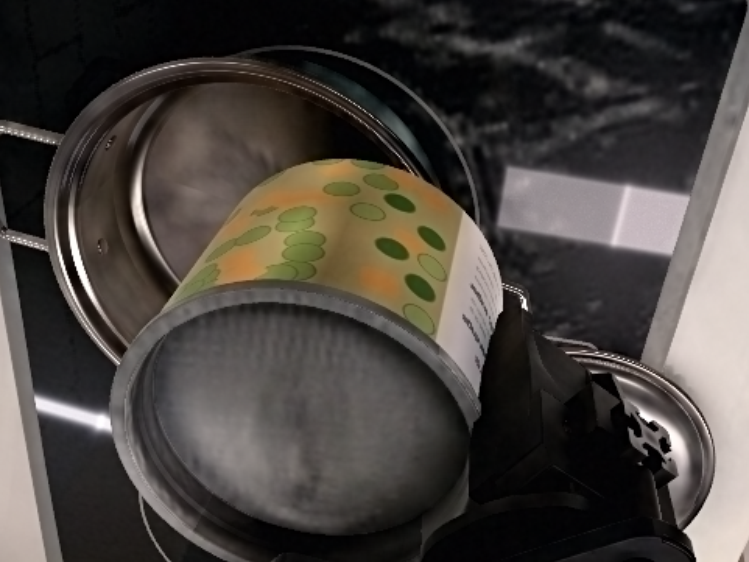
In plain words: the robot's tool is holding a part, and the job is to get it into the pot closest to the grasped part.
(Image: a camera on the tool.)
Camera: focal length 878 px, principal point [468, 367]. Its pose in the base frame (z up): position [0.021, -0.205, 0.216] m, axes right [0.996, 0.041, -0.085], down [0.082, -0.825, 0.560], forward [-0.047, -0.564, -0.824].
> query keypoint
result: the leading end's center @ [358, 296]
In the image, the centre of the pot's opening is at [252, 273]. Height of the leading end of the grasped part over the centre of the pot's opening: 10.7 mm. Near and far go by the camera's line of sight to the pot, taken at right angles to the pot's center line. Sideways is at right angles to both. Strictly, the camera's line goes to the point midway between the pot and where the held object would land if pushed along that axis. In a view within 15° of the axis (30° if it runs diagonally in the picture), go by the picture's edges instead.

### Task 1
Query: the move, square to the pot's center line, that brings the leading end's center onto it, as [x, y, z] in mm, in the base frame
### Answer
[-27.6, -2.1, 0.0]
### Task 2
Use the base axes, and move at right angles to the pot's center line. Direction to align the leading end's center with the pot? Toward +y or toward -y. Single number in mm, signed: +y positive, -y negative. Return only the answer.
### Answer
-2.1
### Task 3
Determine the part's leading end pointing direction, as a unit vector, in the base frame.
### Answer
[0.00, 0.01, -1.00]
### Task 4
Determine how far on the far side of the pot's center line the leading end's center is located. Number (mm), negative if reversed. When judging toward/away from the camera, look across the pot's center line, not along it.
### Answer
-14.0
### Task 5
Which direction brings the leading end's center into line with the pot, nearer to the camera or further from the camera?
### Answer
Further
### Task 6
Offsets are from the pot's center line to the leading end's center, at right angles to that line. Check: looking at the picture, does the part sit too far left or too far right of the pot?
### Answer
Too far right
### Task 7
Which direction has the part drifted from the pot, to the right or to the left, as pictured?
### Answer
It has drifted to the right.
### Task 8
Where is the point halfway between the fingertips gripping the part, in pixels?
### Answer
[448, 433]
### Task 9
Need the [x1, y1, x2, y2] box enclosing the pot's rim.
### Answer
[60, 75, 446, 427]
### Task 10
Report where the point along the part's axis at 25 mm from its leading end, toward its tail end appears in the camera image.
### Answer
[335, 358]
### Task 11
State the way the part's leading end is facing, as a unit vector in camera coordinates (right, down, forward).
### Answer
[0.08, -0.57, 0.82]
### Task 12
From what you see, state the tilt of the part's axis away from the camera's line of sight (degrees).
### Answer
32
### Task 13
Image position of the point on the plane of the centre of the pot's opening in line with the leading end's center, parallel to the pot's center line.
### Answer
[367, 274]
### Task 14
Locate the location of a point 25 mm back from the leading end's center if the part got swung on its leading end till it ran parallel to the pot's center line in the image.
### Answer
[335, 357]
